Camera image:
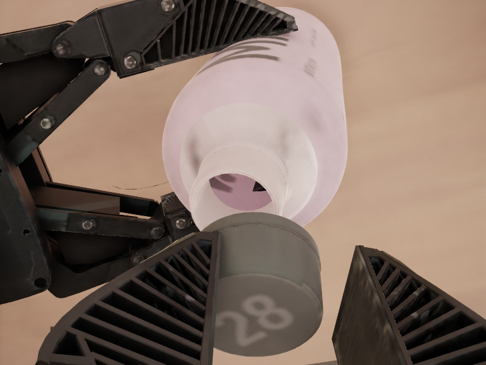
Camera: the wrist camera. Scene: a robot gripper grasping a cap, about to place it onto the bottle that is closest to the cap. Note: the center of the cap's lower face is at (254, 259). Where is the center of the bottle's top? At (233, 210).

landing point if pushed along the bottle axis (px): (262, 221)
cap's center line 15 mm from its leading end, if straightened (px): (245, 300)
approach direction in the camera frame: [0.15, -0.44, 0.89]
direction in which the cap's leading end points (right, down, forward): [0.03, -0.61, 0.79]
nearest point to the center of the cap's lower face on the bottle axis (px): (221, 246)
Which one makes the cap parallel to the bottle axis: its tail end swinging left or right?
left
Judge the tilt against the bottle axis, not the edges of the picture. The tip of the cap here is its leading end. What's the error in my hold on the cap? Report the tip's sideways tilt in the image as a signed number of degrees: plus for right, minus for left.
-9°
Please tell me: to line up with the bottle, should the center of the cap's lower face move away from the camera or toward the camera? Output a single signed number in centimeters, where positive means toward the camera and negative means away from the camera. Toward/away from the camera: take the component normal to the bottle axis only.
0.11
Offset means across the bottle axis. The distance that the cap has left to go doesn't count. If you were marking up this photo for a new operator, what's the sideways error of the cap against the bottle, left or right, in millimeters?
Right, 8.3 mm
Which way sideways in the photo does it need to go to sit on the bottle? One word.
left
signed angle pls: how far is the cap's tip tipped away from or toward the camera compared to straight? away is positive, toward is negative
-10°
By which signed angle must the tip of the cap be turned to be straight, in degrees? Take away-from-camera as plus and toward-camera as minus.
+10°
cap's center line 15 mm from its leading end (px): (253, 310)
